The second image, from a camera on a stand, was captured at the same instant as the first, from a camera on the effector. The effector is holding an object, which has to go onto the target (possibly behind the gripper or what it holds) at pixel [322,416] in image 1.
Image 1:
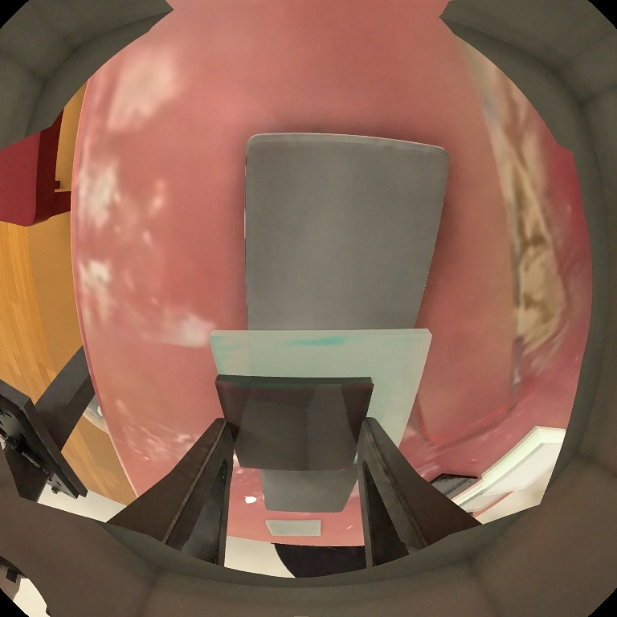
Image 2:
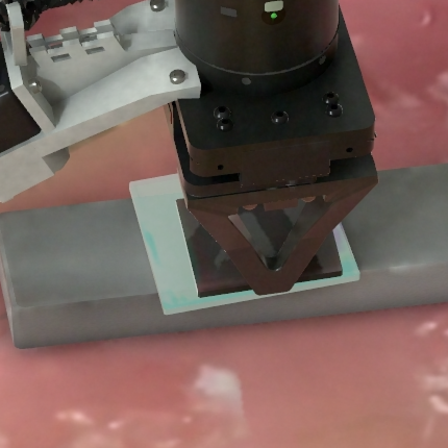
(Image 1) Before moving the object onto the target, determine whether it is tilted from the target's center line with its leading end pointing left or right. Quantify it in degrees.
0°
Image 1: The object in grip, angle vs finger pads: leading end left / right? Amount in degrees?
Unclear from this view: probably between 17° left and 13° right. I'd look again from closer, or from another side.
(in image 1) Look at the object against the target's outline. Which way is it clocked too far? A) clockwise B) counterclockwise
A
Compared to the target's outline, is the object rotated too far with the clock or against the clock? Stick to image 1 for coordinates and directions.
with
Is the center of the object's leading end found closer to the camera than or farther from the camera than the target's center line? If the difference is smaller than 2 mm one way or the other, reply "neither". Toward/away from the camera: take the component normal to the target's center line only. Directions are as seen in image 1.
farther
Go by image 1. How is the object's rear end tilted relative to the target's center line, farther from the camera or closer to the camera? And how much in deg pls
0°
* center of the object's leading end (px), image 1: [295, 430]
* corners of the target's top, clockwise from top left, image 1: [207, 335], [435, 329], [393, 459], [247, 465]
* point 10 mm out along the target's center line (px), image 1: [324, 438]
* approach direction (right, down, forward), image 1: [-0.02, -0.49, 0.87]
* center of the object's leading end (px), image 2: [260, 240]
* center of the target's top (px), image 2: [240, 227]
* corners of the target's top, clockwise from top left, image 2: [124, 181], [314, 148], [361, 275], [164, 310]
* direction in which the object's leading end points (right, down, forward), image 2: [0.03, 0.72, 0.69]
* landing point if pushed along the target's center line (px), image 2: [260, 244]
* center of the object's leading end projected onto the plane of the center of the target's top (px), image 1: [295, 425]
